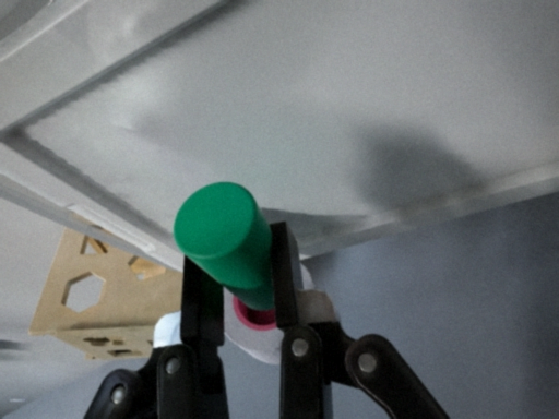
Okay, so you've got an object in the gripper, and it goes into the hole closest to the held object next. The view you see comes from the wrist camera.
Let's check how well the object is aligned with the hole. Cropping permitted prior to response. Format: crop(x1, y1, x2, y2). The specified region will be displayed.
crop(170, 160, 350, 340)
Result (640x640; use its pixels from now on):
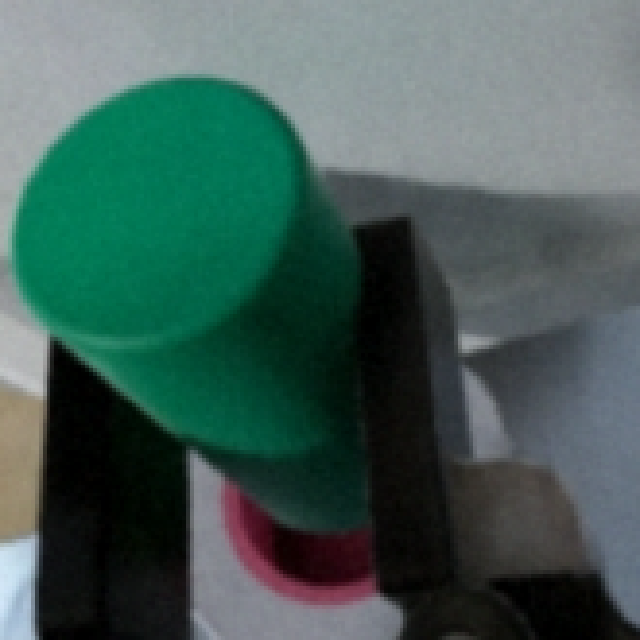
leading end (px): [338, 427]
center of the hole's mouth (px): [334, 483]
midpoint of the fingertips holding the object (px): [261, 285]
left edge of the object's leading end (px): [237, 436]
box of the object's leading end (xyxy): [237, 329, 443, 536]
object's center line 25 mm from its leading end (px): [280, 356]
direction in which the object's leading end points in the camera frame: [0.24, 0.51, 0.82]
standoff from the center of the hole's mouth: 23.6 mm
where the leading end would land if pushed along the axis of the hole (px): [372, 484]

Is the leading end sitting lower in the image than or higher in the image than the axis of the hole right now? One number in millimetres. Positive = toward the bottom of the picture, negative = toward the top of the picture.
0.5

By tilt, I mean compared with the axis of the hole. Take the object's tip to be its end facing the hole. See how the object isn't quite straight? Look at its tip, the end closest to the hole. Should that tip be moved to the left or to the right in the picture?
Left

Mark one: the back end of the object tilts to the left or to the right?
left

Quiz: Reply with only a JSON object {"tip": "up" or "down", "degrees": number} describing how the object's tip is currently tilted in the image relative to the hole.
{"tip": "up", "degrees": 2}

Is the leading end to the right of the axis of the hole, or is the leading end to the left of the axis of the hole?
right

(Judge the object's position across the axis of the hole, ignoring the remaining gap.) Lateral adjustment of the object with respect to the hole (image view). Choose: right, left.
Left
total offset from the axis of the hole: 5.8 mm
